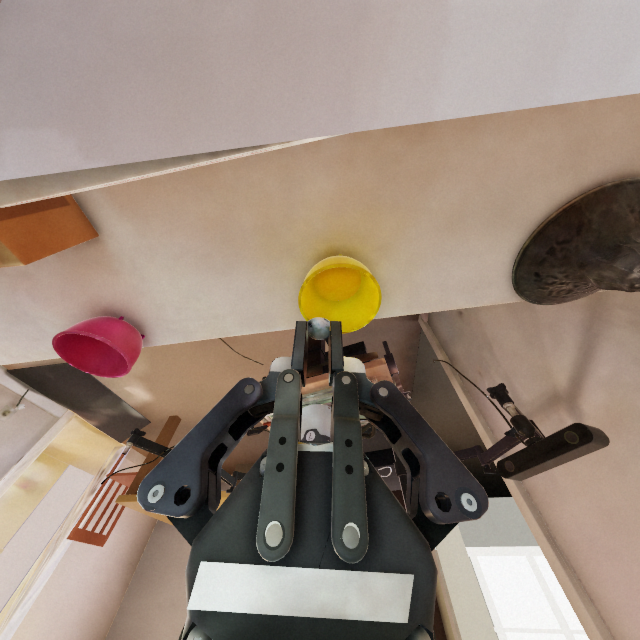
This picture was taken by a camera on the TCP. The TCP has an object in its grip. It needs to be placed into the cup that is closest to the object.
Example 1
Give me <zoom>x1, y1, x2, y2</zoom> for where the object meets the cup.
<zoom>240, 190, 460, 410</zoom>
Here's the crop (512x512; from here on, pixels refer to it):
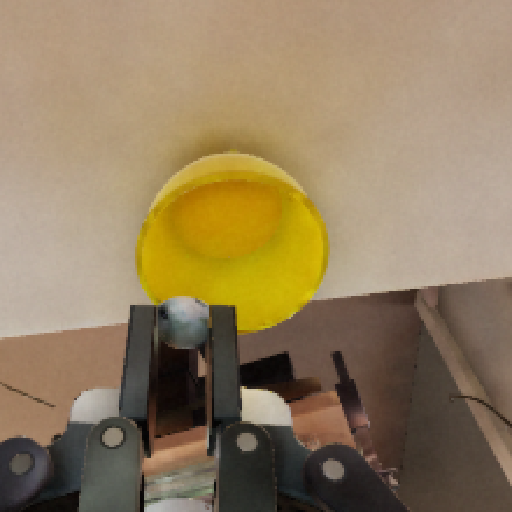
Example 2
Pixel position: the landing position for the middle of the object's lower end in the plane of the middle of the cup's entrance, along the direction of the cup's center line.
[185, 290]
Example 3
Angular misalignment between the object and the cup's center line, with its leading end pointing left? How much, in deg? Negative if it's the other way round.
-1
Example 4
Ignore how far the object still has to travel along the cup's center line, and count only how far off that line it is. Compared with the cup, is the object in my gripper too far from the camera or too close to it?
It's too far from the camera.
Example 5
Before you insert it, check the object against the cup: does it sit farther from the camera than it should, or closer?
Farther
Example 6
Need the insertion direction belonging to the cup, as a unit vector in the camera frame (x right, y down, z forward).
[0.01, -0.62, 0.78]
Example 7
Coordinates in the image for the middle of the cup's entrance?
[231, 263]
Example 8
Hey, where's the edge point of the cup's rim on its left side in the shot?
[142, 266]
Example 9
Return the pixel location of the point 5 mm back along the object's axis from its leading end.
[184, 327]
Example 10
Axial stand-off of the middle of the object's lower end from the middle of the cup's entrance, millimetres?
12.0 mm
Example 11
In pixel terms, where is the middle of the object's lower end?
[184, 315]
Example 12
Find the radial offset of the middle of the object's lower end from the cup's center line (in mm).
17.6
